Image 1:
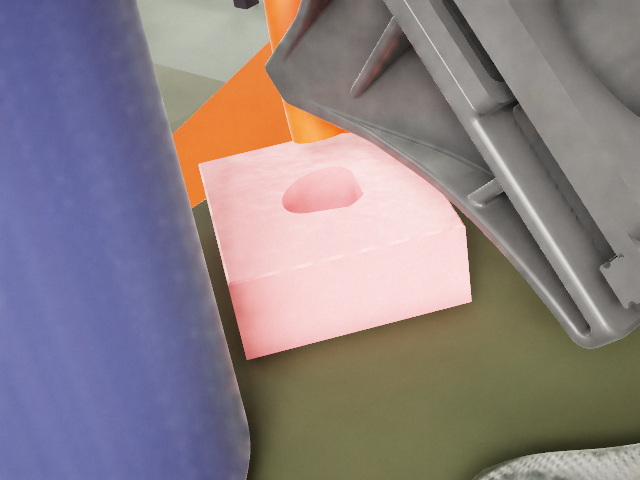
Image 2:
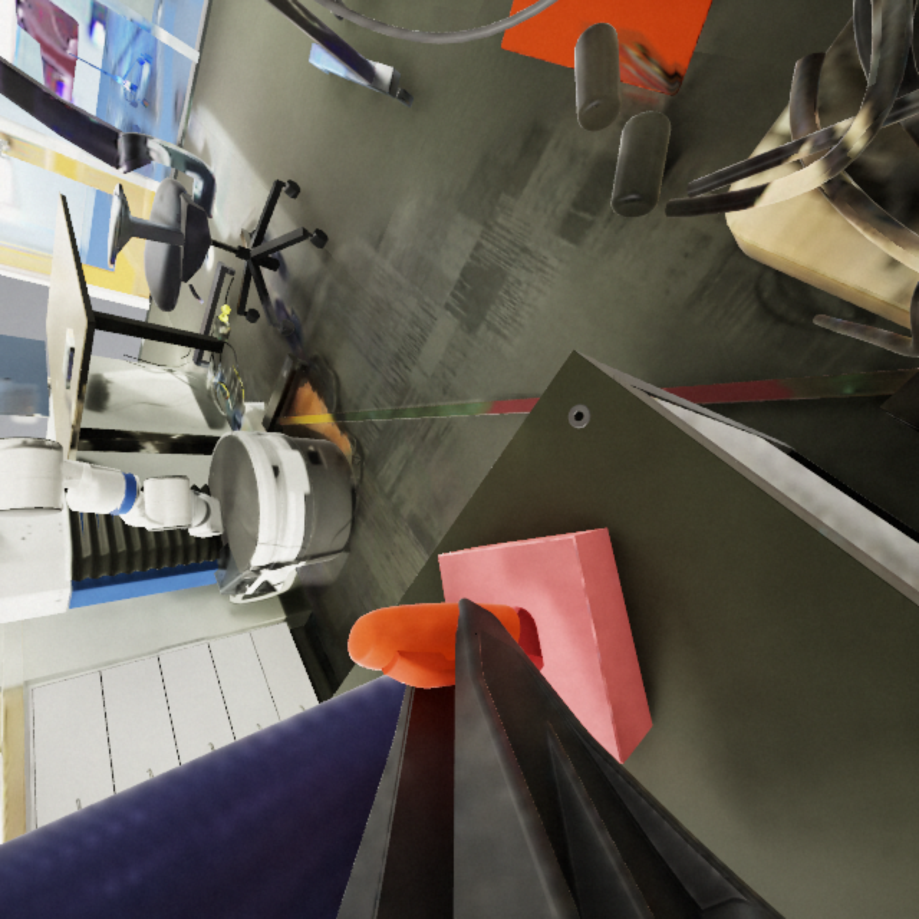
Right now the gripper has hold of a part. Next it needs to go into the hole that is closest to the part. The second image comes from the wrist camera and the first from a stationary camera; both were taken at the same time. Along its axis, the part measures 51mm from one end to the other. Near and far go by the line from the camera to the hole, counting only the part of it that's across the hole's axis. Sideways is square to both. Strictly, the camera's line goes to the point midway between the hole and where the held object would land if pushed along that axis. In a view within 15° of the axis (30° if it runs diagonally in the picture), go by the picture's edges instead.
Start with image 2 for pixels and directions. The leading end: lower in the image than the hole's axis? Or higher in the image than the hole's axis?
Higher
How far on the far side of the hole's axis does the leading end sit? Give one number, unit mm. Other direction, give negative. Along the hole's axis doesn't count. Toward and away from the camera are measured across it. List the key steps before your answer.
Image 2: leading end at [497, 639], hole at [514, 640]
Image 1: leading end at [328, 130], hole at [321, 190]
Let g be the gap along the axis, d the offset away from image 2's camera, and s the offset downward in image 2
s ≈ -2.6 mm
In image 2 it looks 4.7 mm out along the axis: 0.65 g + 0.76 d + 0.01 s = 4.7
In image 1 it looks 16.0 mm out along the axis: 0.85 g - 0.24 d - 0.46 s = 16.0
Solving: g = 15.4 mm, d = -7.0 mm
So: -7.0
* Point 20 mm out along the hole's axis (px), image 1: [310, 128]
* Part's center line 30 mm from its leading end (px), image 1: [304, 24]
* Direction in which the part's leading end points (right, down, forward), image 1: [0.22, 0.92, 0.33]
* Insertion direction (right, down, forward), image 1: [0.15, 0.81, 0.56]
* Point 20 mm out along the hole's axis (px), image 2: [477, 659]
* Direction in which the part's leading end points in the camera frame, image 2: [0.71, 0.27, 0.65]
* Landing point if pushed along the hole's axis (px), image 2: [524, 626]
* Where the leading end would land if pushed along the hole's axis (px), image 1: [336, 177]
